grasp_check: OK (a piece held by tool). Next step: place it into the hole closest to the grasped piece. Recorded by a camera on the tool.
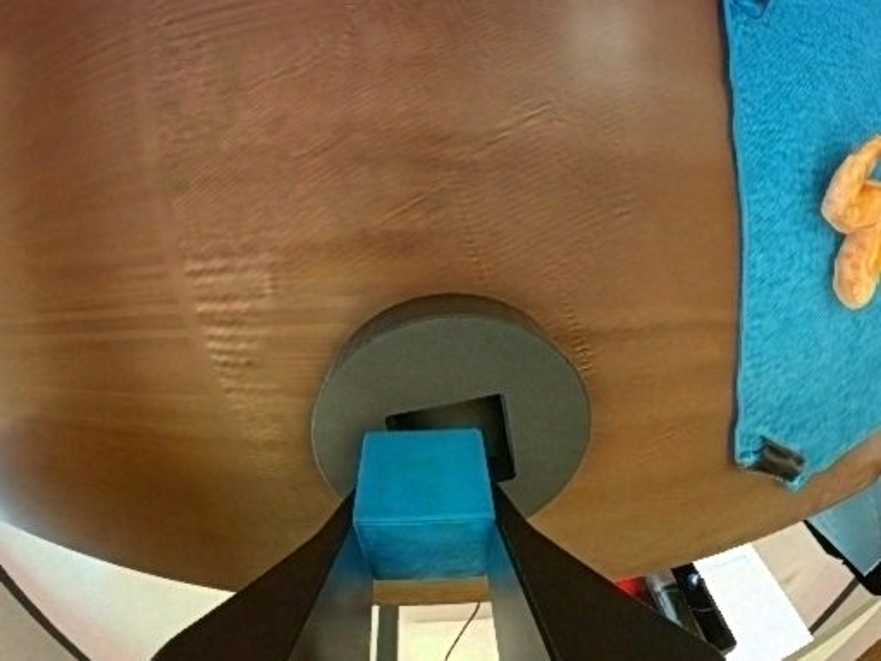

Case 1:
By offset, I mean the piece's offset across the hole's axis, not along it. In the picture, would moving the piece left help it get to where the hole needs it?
No
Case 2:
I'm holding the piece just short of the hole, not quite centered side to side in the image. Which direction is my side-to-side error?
Leftward.
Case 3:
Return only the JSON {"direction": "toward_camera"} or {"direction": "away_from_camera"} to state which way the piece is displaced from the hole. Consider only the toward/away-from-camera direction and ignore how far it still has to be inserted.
{"direction": "toward_camera"}
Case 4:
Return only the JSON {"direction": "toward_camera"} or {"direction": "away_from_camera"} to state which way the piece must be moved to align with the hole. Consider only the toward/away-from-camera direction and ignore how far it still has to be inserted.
{"direction": "away_from_camera"}
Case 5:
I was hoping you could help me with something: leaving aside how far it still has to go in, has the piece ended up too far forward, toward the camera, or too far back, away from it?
forward
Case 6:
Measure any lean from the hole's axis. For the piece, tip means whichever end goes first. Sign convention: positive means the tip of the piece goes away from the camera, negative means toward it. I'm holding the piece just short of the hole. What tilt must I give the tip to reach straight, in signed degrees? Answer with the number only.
7
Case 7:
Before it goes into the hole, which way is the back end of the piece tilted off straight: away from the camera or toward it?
The back end is tilted 7° away from the camera.
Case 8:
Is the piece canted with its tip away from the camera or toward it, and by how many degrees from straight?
Tip toward the camera, 7°
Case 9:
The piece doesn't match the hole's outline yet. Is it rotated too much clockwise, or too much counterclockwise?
It's rotated too much clockwise.
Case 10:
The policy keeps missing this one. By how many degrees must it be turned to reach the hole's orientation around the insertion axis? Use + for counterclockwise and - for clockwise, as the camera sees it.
10°
